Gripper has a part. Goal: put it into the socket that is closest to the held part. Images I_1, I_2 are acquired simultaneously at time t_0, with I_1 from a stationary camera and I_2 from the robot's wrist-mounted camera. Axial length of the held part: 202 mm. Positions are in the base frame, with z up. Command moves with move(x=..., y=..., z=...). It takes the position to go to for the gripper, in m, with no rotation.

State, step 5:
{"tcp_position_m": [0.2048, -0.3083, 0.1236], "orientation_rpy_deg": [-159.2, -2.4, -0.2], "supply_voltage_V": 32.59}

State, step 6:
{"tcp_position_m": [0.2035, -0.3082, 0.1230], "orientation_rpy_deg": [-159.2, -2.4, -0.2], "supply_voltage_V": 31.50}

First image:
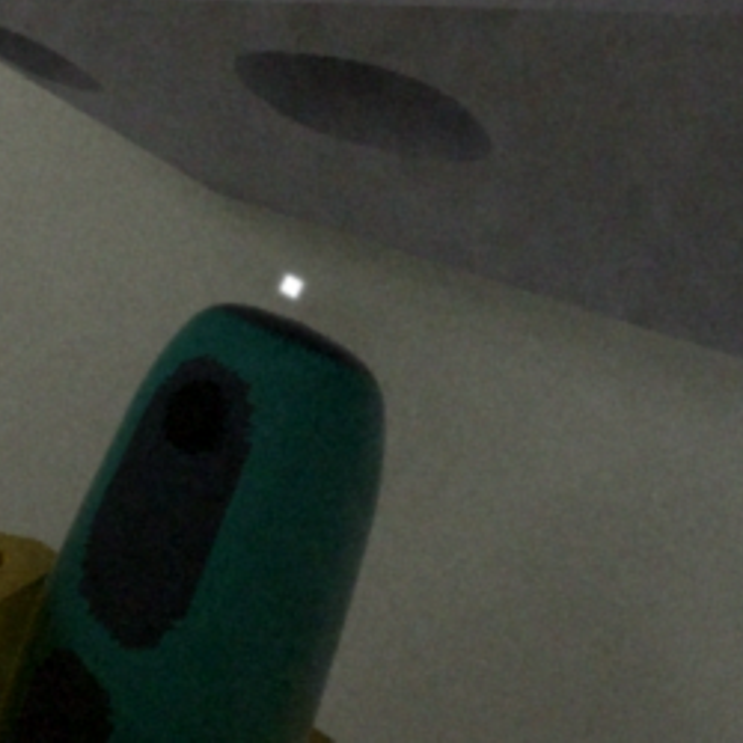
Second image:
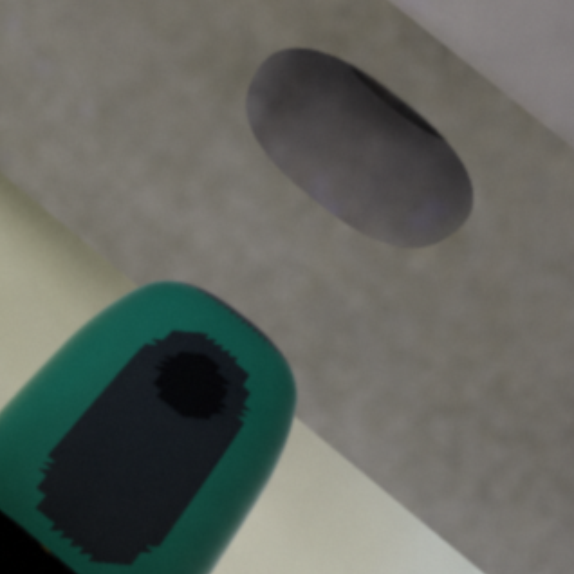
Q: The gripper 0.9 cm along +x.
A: move(x=0.2125, y=-0.3082, z=0.1230)
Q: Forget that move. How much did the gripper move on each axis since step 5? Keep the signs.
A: [-0.0013, 0.0001, -0.0006]
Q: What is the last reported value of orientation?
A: [-159.2, -2.4, -0.2]
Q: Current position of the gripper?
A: [0.2035, -0.3082, 0.1230]
